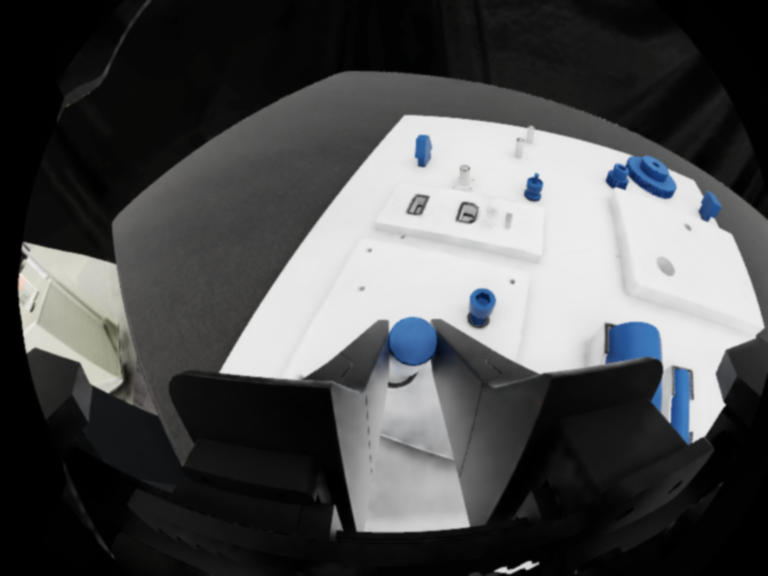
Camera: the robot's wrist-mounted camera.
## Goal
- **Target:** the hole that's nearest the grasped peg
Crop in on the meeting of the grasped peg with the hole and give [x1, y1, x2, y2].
[340, 260, 490, 410]
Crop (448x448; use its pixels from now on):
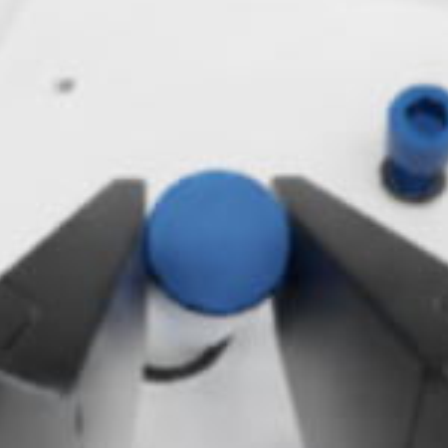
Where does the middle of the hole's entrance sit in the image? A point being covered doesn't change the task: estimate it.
(167, 319)
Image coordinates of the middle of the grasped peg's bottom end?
(195, 299)
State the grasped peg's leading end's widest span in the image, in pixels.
100 px
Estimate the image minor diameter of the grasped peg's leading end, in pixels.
97 px
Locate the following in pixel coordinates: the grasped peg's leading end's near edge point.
(208, 347)
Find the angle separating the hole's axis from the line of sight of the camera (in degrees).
21°
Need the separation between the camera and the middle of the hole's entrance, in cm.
14.7 cm
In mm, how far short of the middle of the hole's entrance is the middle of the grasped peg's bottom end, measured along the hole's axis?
4.9 mm
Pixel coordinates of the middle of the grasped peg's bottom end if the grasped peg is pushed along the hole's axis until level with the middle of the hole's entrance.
(197, 310)
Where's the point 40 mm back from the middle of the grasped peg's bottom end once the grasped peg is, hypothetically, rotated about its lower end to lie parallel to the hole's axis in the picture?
(165, 177)
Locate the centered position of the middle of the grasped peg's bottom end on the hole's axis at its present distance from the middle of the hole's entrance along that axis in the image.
(163, 309)
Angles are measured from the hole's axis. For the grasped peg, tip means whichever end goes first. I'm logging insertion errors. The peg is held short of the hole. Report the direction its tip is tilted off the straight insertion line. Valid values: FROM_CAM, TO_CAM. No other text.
FROM_CAM
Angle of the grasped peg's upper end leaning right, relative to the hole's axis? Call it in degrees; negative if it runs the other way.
4
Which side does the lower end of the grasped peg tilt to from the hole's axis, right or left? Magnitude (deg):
Left, 4°
